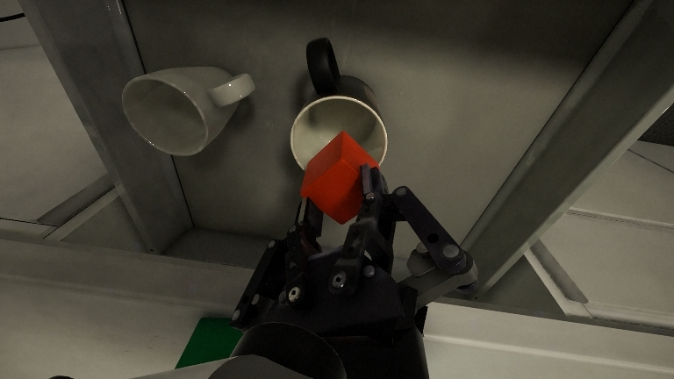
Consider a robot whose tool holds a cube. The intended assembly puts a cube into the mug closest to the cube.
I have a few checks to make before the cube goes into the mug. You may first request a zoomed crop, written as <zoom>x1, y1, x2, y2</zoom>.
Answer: <zoom>260, 80, 450, 270</zoom>
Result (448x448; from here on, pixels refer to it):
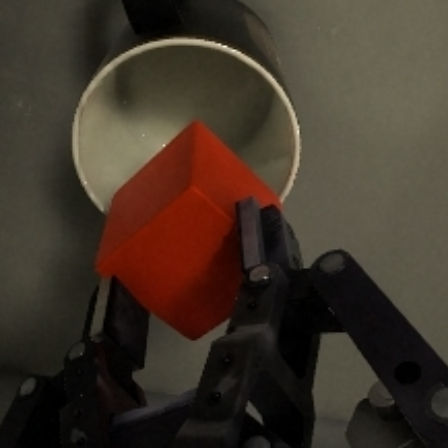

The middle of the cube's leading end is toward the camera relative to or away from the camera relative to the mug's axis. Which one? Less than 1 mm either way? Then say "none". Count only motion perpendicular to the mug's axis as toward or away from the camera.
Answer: Away

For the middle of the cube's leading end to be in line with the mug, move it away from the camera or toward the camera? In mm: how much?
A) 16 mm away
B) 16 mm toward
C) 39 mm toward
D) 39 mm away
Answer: B

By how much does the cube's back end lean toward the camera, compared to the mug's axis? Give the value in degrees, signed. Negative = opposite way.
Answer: -1.5

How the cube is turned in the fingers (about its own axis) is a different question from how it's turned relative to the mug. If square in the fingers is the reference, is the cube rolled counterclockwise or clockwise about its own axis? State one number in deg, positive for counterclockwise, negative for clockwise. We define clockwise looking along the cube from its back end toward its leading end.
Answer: +13.7

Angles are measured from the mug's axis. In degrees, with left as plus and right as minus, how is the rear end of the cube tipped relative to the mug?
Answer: -1.8°

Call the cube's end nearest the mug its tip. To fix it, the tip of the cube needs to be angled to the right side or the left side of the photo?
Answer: It needs to be angled to the right side.

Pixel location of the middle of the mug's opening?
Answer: (184, 156)

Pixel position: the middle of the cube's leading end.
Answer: (196, 196)

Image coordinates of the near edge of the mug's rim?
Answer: (196, 45)

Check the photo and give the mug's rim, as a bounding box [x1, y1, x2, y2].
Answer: [77, 45, 294, 244]

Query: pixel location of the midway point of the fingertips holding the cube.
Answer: (190, 246)

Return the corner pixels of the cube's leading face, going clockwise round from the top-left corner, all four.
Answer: (112, 194), (196, 116), (281, 198), (196, 262)

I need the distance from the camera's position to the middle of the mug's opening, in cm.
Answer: 22.5 cm

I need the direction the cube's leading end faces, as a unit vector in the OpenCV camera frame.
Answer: [0.04, -0.62, 0.79]

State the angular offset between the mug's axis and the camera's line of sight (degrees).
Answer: 26.4°

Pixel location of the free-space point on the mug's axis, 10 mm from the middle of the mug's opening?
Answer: (182, 168)

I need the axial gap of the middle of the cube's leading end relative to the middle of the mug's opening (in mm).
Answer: 2 mm

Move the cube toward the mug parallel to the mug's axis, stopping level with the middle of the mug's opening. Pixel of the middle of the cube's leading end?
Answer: (196, 194)
